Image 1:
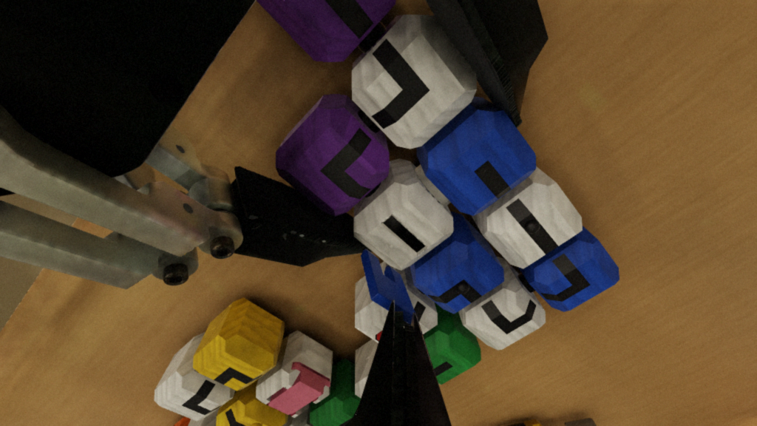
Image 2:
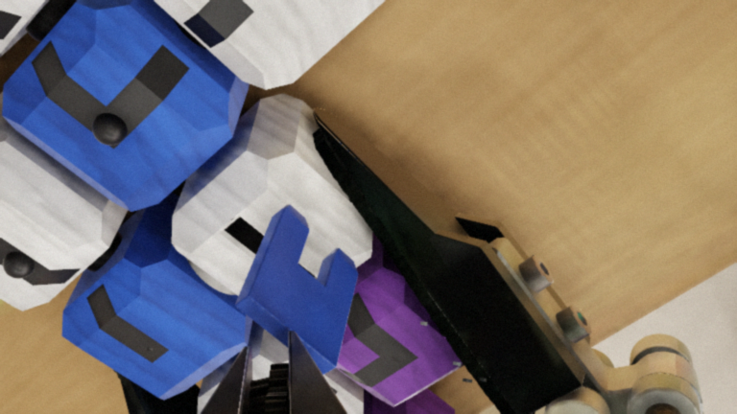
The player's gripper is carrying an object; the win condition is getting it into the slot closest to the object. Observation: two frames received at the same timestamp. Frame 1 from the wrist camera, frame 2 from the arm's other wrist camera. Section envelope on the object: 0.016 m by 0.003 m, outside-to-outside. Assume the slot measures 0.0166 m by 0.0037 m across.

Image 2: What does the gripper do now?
Tilt the object's back end 8° right and 3° toward the camera, pivoting on its leading end. Shift the object 7.3 mm left and 8.4 mm away from the camera. Then slide it straight in.
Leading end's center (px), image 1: [379, 260]
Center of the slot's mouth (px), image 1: [404, 235]
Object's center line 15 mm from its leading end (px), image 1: [389, 291]
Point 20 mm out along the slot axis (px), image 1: [413, 276]
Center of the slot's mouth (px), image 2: [270, 255]
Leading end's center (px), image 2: [319, 234]
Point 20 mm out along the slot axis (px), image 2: [254, 342]
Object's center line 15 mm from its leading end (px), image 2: [298, 299]
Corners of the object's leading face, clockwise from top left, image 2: [279, 206], [289, 199], [358, 261], [349, 267]
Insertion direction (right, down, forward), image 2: [0.00, -0.56, 0.83]
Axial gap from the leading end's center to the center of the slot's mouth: 3.6 mm
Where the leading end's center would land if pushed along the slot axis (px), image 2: [321, 220]
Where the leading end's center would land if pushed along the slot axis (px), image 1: [378, 253]
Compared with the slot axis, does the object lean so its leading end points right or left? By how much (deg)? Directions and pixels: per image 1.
8° left
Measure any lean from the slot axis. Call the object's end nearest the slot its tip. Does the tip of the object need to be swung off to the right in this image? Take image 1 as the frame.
Yes.
